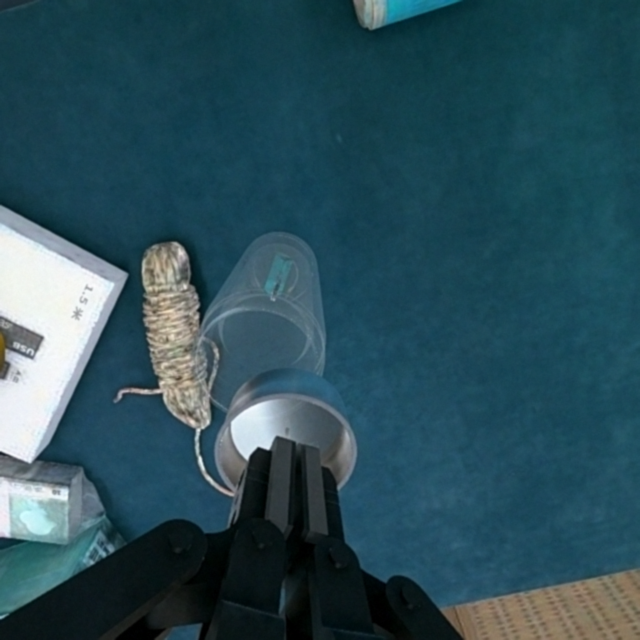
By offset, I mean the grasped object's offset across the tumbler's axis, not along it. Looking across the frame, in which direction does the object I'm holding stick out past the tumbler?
To the right.
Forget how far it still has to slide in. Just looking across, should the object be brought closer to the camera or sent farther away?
closer
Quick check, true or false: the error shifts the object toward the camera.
False
